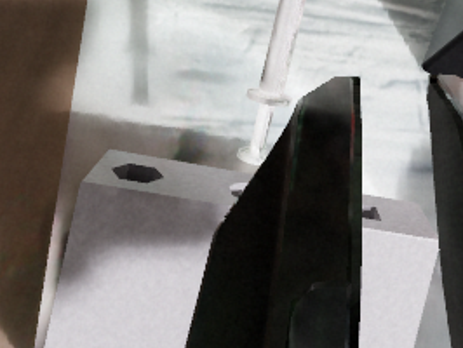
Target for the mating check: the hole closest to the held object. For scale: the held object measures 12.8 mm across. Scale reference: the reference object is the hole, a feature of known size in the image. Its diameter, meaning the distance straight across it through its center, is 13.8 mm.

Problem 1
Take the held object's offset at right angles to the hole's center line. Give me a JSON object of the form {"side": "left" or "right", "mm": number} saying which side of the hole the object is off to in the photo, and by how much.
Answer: {"side": "left", "mm": 2.0}

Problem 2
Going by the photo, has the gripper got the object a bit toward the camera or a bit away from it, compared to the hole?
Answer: A bit away from the camera, 3.4 mm.

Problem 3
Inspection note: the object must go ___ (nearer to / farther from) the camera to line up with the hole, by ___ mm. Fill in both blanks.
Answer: Nearer to, 3.4 mm

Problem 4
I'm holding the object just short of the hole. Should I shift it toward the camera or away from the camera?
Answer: I should shift it toward the camera.
